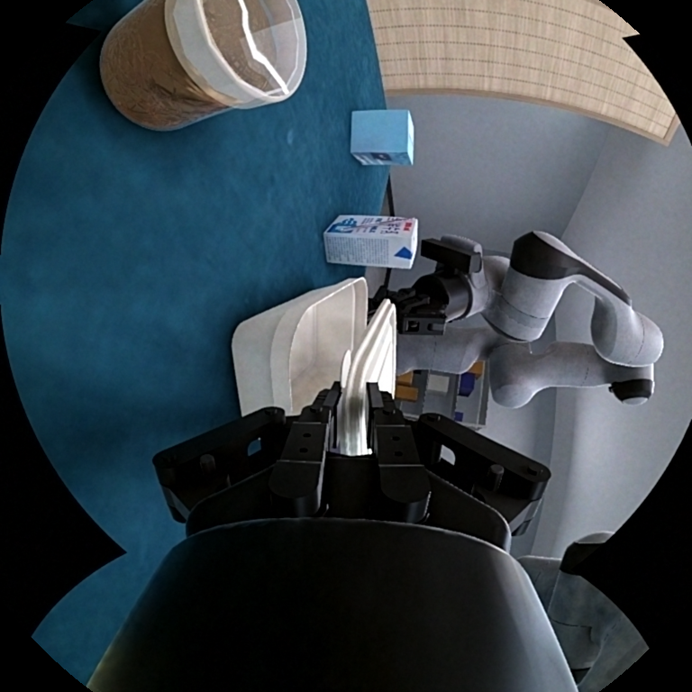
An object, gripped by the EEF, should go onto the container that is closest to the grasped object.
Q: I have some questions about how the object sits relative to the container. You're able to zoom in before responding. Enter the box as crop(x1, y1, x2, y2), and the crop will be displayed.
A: crop(130, 220, 550, 640)
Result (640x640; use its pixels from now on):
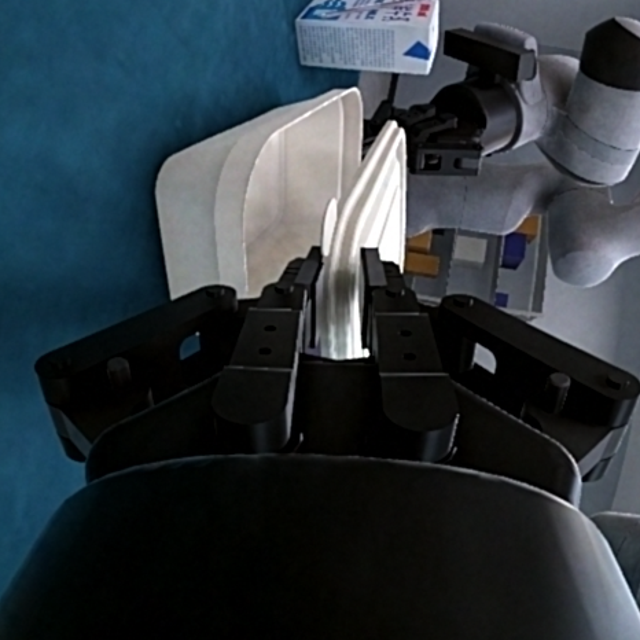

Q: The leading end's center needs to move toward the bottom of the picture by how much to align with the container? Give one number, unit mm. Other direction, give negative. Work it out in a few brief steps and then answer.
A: Leading end at [370, 264], container at [320, 216]
Gap along the axis ≈ 35.6 mm
Pushed straight on, it lands at [308, 252]
Its miss has a component of 37.9 px toward the bottom of the picture
Scale that way ≈ 1.75 px/mm
Offset = 37.9 / 1.75 = 21.7 mm
=> -21.7

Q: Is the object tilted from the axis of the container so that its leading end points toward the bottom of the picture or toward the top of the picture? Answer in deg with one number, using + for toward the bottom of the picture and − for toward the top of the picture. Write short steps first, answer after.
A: Leading end at [370, 264]
10 mm back along its center line: [389, 266]
If it were straight, that would be at [388, 267]
The difference has a component of 1.6 px toward the top of the picture
At about 1.85 px/mm, that's 1.6 / 1.85 = 0.9 mm
Its rear end leans asin(0.9 / 10) = 5° that way, so its leading end points toward the bottom of the picture
=> 5
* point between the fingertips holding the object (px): [342, 278]
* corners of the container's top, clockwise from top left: [237, 151], [364, 80], [355, 243], [257, 411]
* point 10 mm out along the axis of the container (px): [336, 219]
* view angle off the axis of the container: 74°
